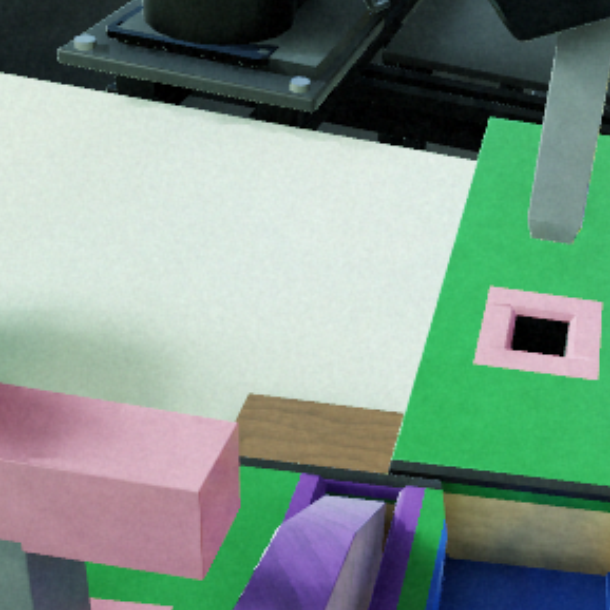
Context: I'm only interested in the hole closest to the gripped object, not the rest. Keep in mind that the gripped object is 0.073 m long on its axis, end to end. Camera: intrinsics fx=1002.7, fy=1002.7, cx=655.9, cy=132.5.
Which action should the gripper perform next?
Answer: Tilt the gripped object's top 14.2° toward the viewer, pivoting on its lower end. Move the gripped object 1.0 mm to the right and 2.9 mm away from the viewer. Then guide it straight in.
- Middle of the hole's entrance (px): [541, 331]
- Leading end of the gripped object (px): [552, 234]
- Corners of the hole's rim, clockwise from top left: [514, 307], [574, 315], [570, 356], [507, 347]
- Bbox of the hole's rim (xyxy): [507, 307, 574, 356]
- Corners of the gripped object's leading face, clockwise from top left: [532, 223], [576, 230], [574, 246], [528, 238]
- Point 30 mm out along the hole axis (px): [562, 208]
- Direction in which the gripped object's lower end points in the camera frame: [-0.19, 0.95, 0.24]
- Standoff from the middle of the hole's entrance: 25.7 mm
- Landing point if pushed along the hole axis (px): [535, 339]
